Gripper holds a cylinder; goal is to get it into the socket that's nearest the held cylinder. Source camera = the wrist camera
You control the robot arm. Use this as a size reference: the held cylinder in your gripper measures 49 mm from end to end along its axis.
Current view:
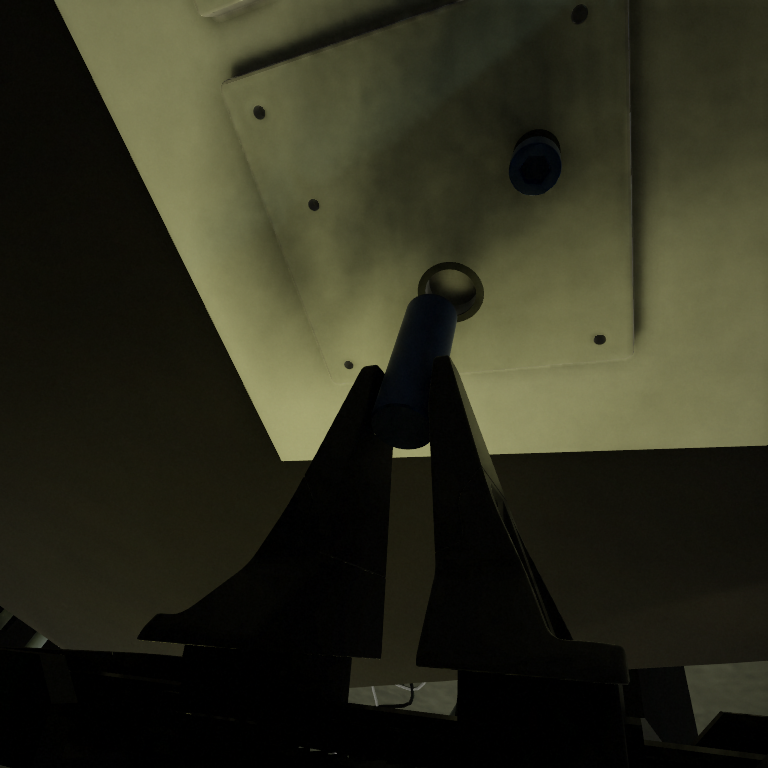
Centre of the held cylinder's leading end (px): (431, 315)
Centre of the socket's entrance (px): (450, 293)
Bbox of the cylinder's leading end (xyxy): [406, 292, 457, 335]
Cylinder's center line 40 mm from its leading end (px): (408, 403)
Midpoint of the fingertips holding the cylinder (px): (406, 369)
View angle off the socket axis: 27°
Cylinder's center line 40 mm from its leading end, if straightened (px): (404, 389)
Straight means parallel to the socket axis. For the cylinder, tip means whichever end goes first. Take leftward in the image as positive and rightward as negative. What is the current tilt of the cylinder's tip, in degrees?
3°
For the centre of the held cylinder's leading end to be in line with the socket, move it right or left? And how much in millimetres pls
Right, 3.5 mm
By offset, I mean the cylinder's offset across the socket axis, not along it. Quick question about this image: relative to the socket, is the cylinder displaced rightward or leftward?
It's displaced leftward.
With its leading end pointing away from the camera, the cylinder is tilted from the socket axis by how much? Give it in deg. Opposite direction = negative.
-6
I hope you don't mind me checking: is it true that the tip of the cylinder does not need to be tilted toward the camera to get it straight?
Yes
